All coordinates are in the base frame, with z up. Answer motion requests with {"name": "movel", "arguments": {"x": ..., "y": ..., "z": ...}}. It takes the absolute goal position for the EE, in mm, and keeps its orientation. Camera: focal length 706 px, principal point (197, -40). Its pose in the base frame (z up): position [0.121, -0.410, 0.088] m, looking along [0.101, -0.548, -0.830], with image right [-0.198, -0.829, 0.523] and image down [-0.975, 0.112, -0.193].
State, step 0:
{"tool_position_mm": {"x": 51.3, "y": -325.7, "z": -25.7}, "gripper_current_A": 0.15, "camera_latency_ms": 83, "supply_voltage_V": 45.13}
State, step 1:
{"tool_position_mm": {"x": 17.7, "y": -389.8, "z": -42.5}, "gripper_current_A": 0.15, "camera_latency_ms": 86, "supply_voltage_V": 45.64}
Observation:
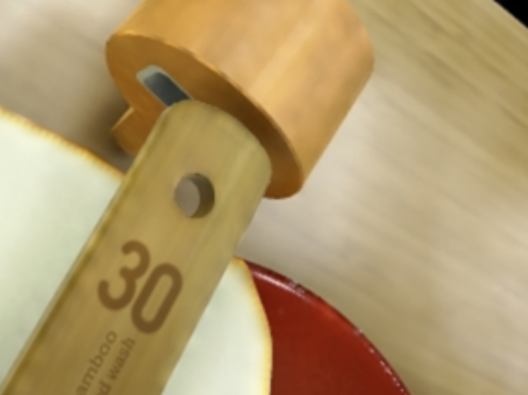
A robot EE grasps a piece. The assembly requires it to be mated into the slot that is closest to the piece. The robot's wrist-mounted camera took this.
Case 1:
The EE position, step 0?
{"x": 51.3, "y": -325.7, "z": -25.7}

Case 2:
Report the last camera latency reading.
86 ms
